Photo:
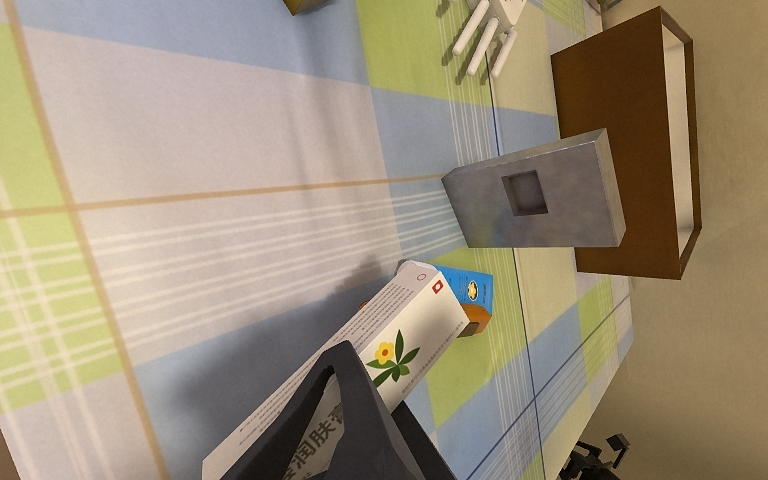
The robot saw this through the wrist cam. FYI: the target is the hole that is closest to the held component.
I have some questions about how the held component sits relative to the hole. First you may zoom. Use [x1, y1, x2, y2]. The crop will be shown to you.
[170, 10, 640, 480]
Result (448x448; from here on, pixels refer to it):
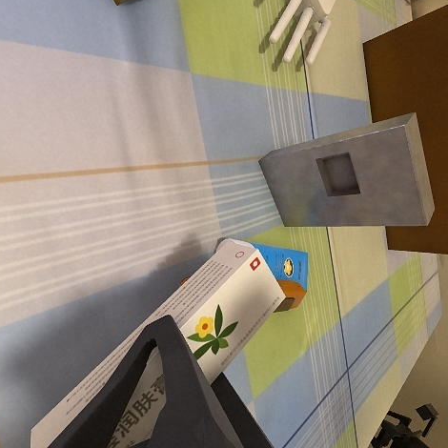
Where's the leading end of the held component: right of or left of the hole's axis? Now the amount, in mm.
0.4 mm right
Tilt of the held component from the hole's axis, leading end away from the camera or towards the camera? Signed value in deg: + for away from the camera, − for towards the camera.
-12
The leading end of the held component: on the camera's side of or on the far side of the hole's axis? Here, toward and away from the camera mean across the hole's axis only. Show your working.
Leading end at (256,268), hole at (337,176)
Gap along the axis ≈ 126.8 mm
Pushed straight in, it lands at (342,171)
Its miss has a component of 6.5 px towards the camera
Scale that way ≈ 1.11 px/mm
Offset = 6.5 / 1.11 = 5.9 mm
=> camera's side
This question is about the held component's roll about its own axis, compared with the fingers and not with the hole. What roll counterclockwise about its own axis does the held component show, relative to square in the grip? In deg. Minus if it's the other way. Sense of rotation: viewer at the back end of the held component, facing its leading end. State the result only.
+1
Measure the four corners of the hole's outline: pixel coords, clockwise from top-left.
(315,159), (348,152), (361,193), (327,196)
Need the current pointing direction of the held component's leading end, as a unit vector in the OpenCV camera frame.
[0.70, -0.61, 0.36]
